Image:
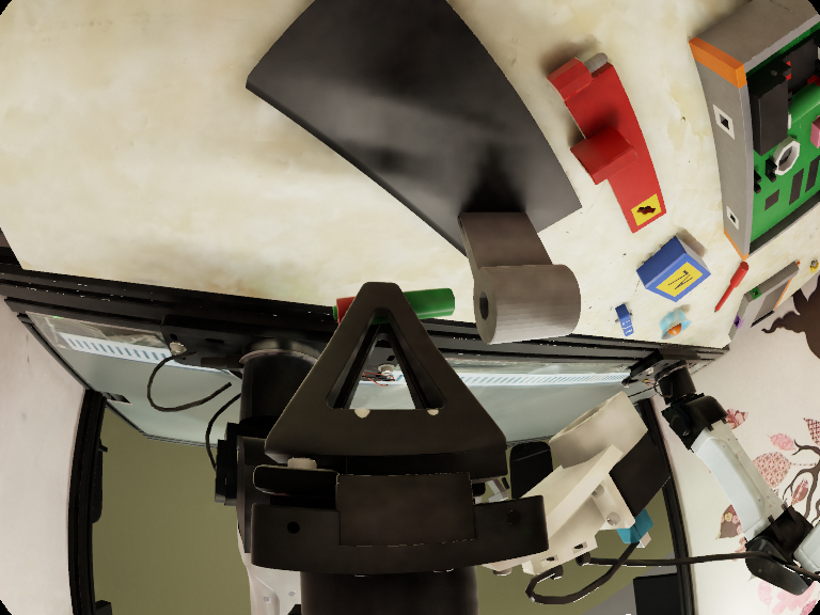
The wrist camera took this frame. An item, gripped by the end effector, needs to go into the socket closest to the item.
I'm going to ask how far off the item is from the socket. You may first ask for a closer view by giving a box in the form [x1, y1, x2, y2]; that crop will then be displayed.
[390, 250, 520, 380]
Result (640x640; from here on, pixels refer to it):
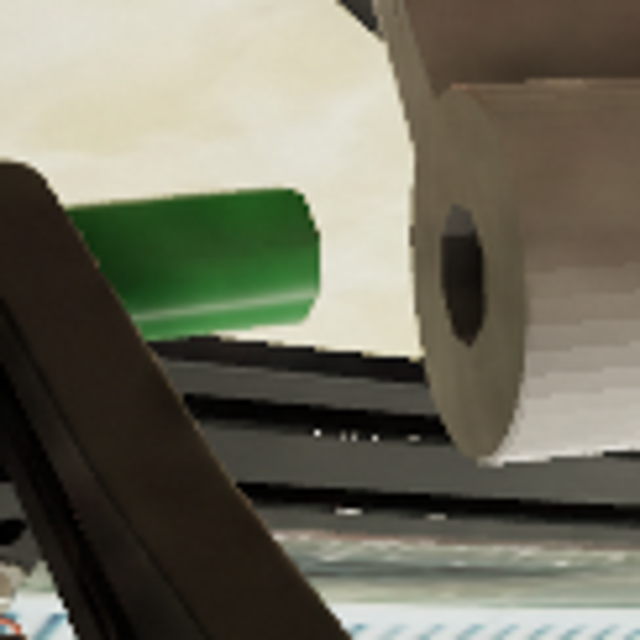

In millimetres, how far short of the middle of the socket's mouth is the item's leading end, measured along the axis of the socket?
16 mm

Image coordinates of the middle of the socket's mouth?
(462, 275)

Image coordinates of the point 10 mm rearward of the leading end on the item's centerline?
(195, 263)

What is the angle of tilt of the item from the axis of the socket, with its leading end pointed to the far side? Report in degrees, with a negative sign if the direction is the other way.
8

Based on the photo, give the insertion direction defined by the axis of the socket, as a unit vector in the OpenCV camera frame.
[0.99, -0.07, 0.10]

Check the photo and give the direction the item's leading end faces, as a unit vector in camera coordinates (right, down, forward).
[0.97, -0.10, 0.24]

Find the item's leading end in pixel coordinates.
(299, 253)

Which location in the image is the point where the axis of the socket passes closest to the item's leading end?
(299, 287)

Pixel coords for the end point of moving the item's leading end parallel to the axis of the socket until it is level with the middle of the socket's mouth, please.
(462, 241)

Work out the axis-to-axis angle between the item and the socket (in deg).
8 degrees
